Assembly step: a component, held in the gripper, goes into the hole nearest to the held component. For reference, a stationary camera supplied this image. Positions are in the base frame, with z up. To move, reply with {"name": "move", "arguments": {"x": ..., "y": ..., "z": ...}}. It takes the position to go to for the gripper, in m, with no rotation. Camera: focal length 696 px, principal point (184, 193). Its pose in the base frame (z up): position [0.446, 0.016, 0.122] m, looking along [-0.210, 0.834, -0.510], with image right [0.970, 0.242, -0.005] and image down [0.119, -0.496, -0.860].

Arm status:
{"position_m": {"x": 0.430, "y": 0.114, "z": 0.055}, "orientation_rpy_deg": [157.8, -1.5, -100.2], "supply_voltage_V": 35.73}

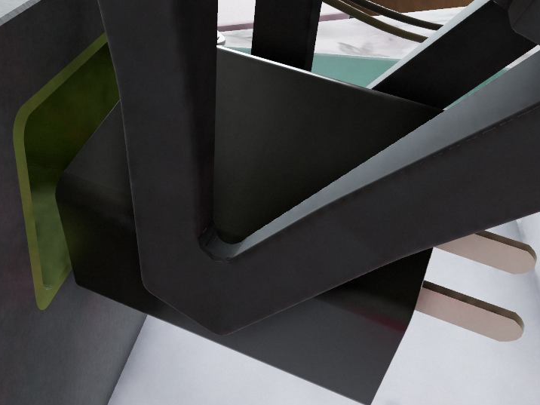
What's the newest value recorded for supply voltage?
35.73 V
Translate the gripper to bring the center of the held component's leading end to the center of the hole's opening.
{"name": "move", "arguments": {"x": 0.423, "y": 0.114, "z": 0.055}}
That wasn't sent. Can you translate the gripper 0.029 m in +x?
{"name": "move", "arguments": {"x": 0.459, "y": 0.114, "z": 0.055}}
